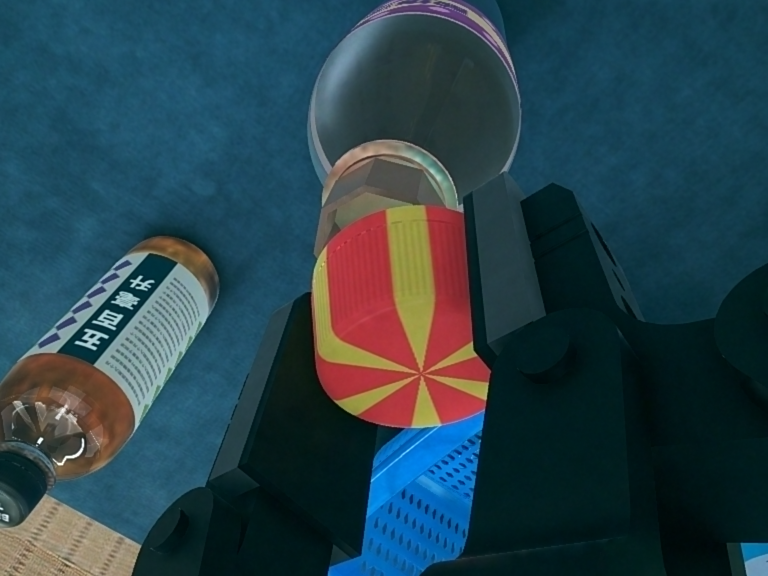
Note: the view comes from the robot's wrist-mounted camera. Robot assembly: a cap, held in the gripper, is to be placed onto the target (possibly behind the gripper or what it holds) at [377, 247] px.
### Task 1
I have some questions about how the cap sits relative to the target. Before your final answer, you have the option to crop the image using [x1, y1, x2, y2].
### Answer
[230, 20, 670, 460]
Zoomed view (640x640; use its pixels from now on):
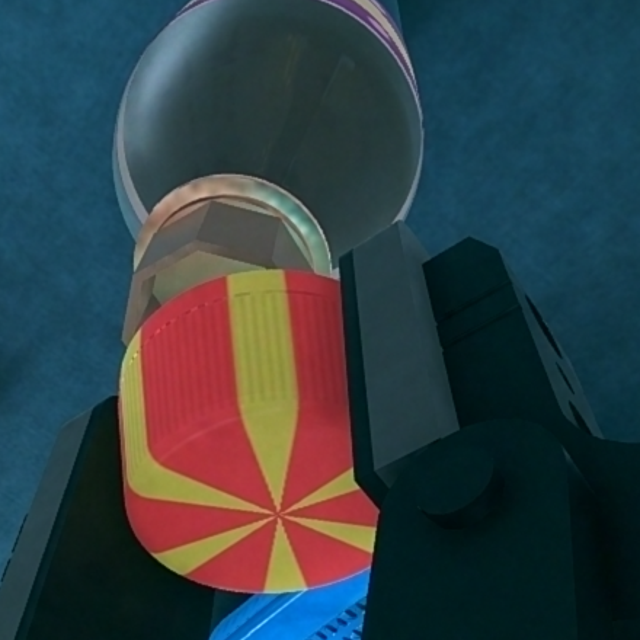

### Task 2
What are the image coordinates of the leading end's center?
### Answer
(265, 384)

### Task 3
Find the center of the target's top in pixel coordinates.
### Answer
(214, 330)

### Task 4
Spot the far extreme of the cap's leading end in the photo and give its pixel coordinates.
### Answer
(234, 477)

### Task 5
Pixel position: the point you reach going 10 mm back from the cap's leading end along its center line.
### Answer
(272, 452)

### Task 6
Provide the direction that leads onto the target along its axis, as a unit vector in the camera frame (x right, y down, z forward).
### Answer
[0.13, -0.52, 0.84]

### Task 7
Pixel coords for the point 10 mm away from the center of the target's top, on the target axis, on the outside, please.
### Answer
(203, 367)

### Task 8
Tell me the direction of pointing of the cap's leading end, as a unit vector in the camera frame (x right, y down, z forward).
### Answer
[-0.04, -0.70, 0.72]

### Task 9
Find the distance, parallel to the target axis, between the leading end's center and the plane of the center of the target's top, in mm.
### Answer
23.4 mm

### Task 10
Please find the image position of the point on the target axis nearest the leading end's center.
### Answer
(185, 426)

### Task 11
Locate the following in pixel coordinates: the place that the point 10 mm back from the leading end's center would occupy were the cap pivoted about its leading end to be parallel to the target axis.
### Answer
(256, 435)

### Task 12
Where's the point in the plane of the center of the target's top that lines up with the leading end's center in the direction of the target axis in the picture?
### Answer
(281, 292)

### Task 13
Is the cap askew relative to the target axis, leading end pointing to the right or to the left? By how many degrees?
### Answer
Left, 11.9°

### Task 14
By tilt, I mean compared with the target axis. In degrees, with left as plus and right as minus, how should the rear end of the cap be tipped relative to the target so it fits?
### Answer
+11.9°

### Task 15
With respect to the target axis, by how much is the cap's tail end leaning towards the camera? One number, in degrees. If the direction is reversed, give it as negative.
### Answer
-10.5

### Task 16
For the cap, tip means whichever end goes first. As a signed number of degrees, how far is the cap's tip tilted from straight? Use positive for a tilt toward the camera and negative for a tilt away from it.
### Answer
+10.5°

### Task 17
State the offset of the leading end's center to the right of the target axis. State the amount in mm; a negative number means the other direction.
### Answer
+7.6

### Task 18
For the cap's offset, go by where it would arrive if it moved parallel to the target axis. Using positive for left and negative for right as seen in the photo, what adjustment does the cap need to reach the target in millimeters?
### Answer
+7.6 mm

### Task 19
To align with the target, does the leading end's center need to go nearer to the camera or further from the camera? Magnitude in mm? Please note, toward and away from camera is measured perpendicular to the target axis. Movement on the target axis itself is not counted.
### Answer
Further, 7.9 mm

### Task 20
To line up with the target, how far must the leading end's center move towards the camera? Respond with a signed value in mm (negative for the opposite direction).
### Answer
-7.9
